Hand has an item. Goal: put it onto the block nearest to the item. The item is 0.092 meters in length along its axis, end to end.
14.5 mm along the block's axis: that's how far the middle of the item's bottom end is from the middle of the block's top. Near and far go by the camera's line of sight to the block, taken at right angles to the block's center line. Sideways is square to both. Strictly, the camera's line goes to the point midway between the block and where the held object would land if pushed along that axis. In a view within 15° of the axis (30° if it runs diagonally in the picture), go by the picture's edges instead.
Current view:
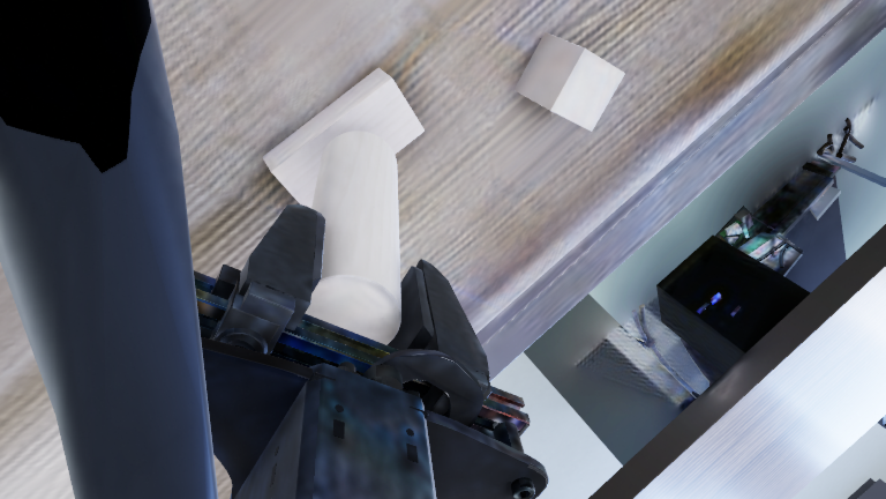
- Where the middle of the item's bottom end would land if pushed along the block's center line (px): (346,151)
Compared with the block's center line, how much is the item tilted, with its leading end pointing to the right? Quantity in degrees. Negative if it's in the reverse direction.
19
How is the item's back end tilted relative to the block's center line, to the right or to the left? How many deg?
Left, 19°
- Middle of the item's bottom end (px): (359,166)
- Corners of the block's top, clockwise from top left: (270,171), (392,77), (426,131), (313,219)
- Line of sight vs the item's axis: 27°
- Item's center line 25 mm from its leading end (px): (356,198)
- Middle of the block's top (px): (351,150)
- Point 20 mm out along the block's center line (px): (369,170)
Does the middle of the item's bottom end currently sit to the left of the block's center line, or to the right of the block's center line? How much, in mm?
Left, 2 mm
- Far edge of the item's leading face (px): (380,194)
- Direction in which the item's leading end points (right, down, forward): [-0.07, -0.56, 0.82]
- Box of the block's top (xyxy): [270, 77, 426, 219]
